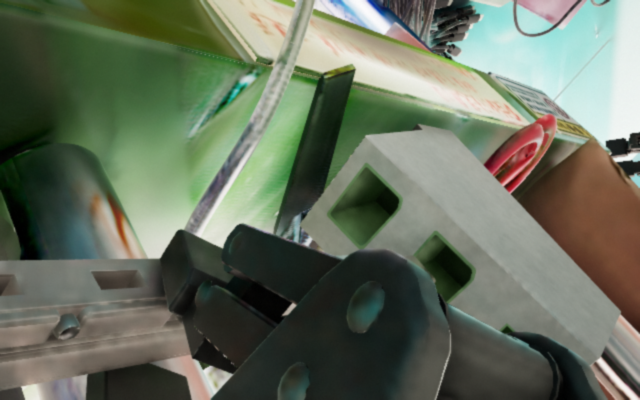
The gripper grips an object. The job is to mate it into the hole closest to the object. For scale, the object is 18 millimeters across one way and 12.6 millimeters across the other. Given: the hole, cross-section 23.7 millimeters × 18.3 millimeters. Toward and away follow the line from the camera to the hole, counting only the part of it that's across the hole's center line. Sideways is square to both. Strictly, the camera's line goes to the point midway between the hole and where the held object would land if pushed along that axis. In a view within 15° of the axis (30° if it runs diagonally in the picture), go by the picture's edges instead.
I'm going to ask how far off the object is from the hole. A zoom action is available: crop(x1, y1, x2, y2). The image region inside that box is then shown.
crop(350, 200, 510, 360)
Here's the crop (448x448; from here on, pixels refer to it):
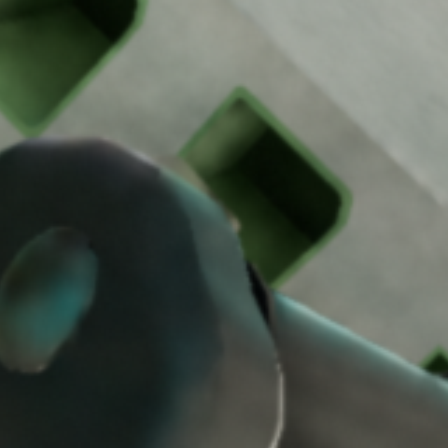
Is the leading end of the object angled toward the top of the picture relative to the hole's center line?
no
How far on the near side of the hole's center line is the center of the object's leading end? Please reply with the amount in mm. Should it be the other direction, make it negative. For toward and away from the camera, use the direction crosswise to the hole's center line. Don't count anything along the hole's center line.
-5
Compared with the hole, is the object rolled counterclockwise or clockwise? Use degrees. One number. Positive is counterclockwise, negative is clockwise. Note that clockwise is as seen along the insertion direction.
1
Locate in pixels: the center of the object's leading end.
(164, 240)
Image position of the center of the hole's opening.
(233, 216)
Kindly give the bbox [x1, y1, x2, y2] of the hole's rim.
[122, 95, 352, 335]
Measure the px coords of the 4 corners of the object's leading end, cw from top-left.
(179, 150), (247, 225), (148, 330), (84, 255)
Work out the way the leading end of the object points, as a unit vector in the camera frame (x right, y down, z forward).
[0.56, 0.06, 0.83]
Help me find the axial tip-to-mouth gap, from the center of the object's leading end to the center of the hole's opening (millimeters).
9 mm
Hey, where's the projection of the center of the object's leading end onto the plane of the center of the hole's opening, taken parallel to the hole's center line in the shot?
(193, 223)
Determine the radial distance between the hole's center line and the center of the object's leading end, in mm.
5 mm
